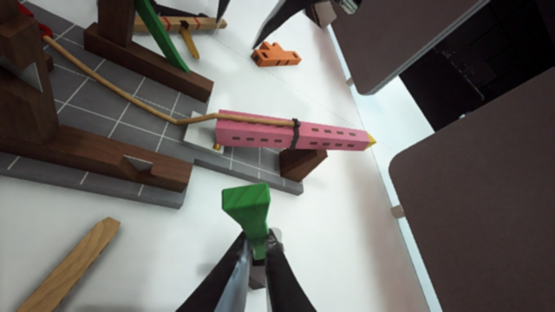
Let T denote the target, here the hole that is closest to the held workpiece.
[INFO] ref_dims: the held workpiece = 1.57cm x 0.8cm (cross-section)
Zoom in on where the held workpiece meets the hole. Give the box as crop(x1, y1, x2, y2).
crop(230, 210, 330, 310)
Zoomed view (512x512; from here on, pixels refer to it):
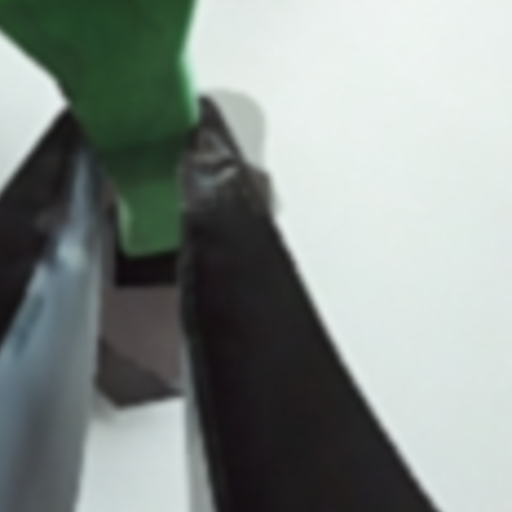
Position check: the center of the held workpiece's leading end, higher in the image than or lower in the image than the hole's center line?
Higher
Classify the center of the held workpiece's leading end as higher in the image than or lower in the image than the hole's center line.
Higher
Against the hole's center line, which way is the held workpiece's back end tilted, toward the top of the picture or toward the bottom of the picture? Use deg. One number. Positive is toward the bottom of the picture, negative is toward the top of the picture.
-2
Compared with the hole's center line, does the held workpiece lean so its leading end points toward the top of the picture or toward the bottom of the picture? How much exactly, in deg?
2° down
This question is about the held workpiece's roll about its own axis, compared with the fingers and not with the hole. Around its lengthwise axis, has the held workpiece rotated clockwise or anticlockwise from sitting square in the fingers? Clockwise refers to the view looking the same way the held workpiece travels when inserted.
Anticlockwise
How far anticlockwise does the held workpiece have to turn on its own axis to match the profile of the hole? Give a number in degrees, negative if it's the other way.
-7
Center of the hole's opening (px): (168, 242)
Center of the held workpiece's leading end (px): (182, 214)
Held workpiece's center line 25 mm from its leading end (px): (164, 165)
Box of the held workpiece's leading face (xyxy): [118, 171, 247, 259]
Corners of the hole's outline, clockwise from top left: (102, 204), (235, 199), (237, 283), (99, 288)
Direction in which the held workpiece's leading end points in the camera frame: [0.03, 0.58, 0.81]
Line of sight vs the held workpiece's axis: 12°
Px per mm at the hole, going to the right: 7.7
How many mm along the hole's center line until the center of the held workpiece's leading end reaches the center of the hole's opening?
Hard to tell when looking along the axis: about 0 to 13 mm. A side view would help.
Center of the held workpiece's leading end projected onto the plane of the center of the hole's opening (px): (185, 221)
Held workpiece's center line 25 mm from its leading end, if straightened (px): (165, 171)
